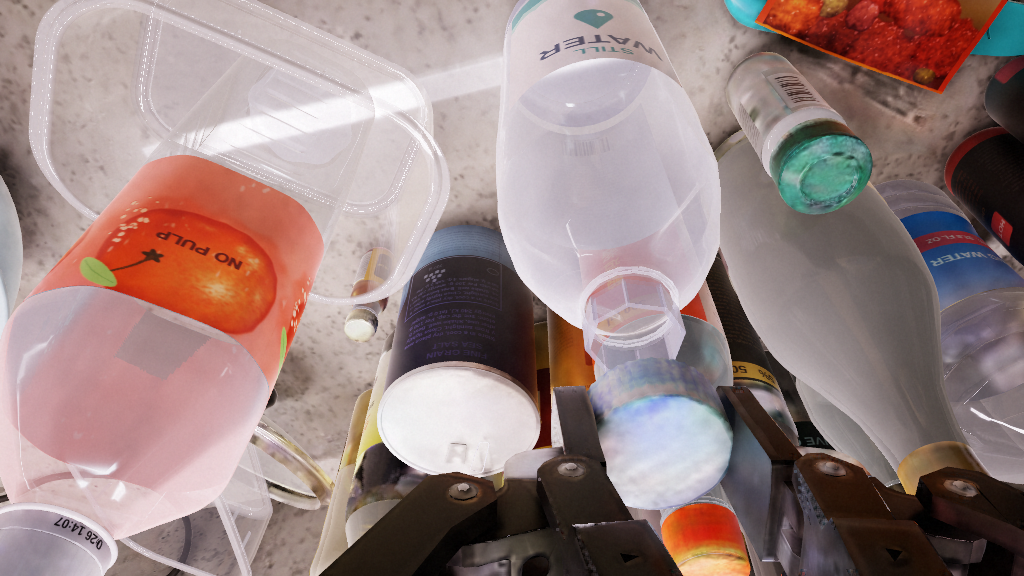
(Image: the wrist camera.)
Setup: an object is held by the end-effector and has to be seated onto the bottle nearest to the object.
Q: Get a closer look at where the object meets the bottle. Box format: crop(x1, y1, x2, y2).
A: crop(520, 210, 800, 490)
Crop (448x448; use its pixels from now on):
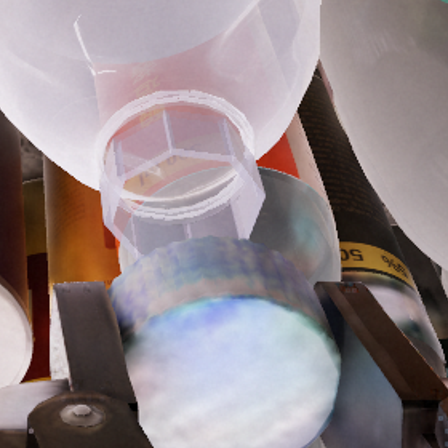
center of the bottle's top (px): (183, 209)
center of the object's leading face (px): (205, 329)
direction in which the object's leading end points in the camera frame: [0.00, -0.46, 0.89]
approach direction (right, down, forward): [0.01, -0.60, 0.80]
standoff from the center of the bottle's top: 33.1 mm
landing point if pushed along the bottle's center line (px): (176, 183)
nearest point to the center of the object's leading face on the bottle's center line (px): (213, 356)
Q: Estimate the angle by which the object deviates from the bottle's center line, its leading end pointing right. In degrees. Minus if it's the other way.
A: -3
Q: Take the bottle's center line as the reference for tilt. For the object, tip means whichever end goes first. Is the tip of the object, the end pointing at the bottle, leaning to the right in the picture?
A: No
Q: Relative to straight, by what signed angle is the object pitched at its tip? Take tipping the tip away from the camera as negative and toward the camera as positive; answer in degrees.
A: -10°
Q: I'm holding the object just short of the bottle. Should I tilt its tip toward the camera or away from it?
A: Toward the camera.
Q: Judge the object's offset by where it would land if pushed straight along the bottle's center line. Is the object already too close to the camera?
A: Yes
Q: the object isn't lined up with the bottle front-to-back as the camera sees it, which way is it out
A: forward, toward the camera
